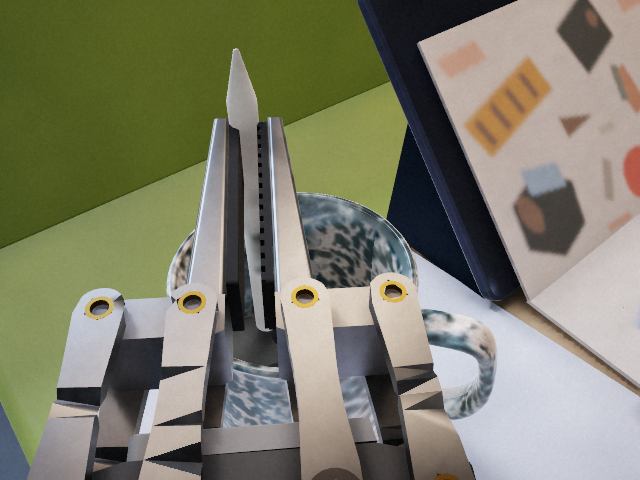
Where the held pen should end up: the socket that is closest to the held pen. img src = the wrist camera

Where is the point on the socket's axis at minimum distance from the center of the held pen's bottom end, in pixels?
(286, 331)
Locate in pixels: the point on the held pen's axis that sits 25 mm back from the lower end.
(262, 289)
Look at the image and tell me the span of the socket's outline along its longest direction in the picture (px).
32
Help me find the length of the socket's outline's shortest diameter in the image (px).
25
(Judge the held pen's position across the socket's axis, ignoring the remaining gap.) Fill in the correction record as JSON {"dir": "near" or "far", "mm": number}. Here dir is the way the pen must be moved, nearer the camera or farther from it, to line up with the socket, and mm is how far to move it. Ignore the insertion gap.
{"dir": "near", "mm": 4}
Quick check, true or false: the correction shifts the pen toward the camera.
True
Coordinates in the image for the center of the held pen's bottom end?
(266, 325)
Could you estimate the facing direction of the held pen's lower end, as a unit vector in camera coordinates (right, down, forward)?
[0.00, 0.69, 0.73]
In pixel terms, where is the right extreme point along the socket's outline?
(302, 332)
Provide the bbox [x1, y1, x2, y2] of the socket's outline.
[271, 321, 302, 346]
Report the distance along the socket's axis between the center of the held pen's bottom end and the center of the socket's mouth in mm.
2 mm
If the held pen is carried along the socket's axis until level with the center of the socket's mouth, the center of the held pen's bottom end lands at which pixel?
(267, 328)
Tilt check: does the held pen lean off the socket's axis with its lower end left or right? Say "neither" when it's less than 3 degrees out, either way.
neither
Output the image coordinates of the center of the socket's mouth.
(287, 334)
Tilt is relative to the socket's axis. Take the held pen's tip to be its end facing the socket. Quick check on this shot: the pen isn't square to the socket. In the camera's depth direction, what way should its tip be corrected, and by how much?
Toward the camera, 4°
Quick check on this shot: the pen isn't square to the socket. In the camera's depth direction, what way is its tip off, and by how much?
Away from the camera, 4°
